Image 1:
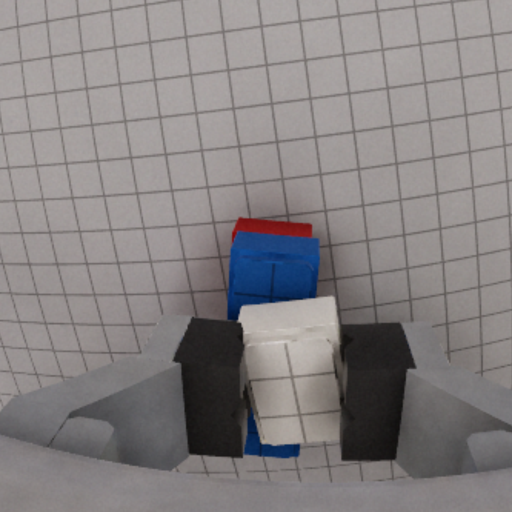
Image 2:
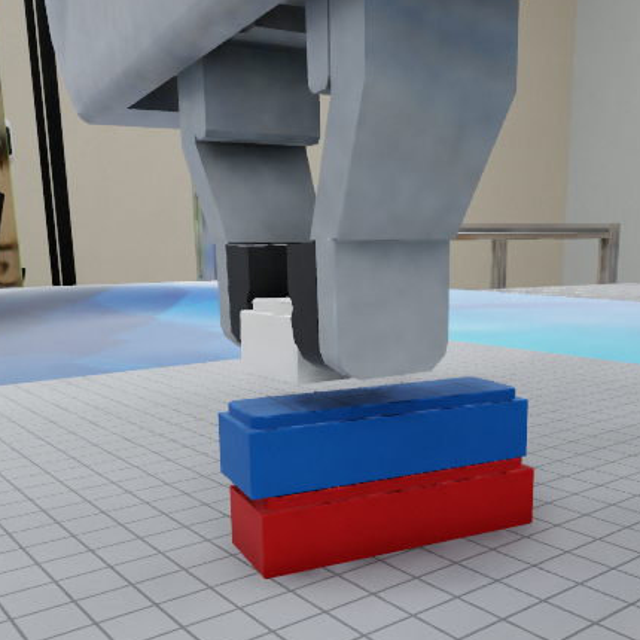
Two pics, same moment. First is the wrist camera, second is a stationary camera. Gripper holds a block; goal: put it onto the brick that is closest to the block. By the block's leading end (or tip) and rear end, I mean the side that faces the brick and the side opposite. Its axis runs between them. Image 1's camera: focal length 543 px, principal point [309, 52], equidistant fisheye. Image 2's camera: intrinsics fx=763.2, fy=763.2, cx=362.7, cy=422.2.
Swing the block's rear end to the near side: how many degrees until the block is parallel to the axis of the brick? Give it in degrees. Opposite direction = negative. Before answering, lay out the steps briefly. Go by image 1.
If it were straight, the block would be seen about 32° from end-on
It's seen about 33° from end-on
Its rear end leans 33 - 32 = 1° to the far side, so its leading end points to the near side
Final answer: 1

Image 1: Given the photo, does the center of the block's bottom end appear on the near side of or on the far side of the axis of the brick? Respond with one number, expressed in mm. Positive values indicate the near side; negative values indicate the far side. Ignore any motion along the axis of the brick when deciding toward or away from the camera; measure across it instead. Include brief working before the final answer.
Image 1: leading end at [297, 358], brick at [265, 371]
Image 2: leading end at [330, 371], brick at [377, 393]
Let g be the gap along the axis, d the offset away from image 1's camera, and s the offset to the right in image 1
s ≈ 5.4 mm
In image 1 it looks -3.2 mm out along the axis: 0.56 g + 0.83 d - 0.04 s = -3.2
In image 2 it looks 3.6 mm out along the axis: 0.98 g + 0.08 d + 0.17 s = 3.6
Solving: g = 3.2 mm, d = -5.8 mm
Final answer: 5.8

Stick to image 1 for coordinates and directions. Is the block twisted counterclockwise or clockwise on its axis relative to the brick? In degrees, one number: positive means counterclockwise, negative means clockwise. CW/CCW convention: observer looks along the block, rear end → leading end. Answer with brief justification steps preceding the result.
Across its leading end, its midline runs from [253, 362] to [342, 352]
Matched to the brick, that would run from [252, 354] to [342, 361]
So it's rolled about 13° counterclockwise
Final answer: 13
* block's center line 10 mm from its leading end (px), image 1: [296, 390]
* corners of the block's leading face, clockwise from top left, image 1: [240, 305], [334, 295], [350, 403], [265, 412]
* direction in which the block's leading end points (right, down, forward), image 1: [0.00, -0.02, 1.00]
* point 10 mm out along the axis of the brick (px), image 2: [377, 329]
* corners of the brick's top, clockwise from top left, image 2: [223, 399], [472, 374], [521, 387], [252, 417]
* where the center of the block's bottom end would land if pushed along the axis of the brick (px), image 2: [330, 390]
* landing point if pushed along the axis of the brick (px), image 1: [298, 349]
